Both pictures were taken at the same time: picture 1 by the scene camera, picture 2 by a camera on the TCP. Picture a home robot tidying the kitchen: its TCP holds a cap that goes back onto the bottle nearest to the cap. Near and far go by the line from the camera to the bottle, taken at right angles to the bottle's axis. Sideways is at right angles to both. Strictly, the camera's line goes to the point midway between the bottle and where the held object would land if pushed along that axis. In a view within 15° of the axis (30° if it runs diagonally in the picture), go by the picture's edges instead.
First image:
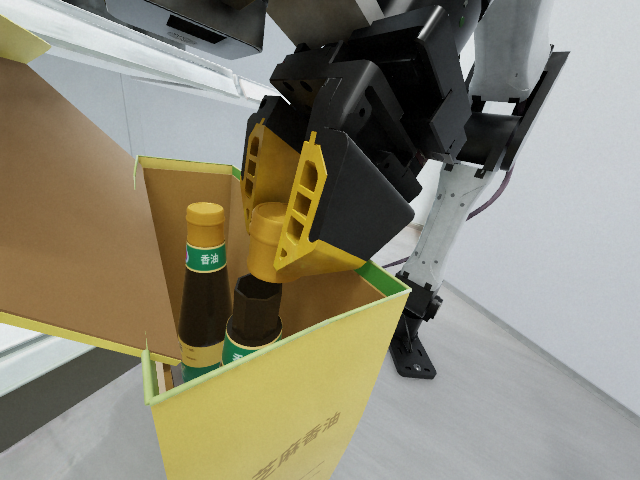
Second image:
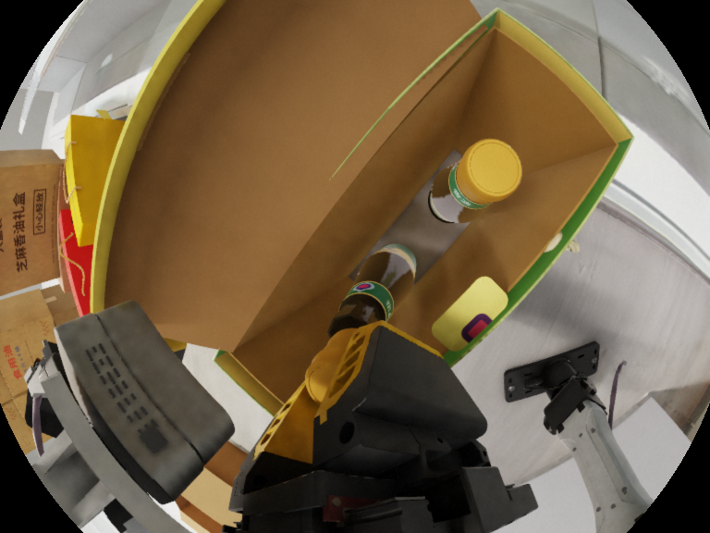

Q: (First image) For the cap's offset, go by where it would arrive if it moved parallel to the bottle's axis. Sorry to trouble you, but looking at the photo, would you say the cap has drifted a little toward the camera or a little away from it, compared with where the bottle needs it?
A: away

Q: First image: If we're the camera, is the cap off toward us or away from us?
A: away from us

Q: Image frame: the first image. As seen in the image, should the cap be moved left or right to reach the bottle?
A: Left
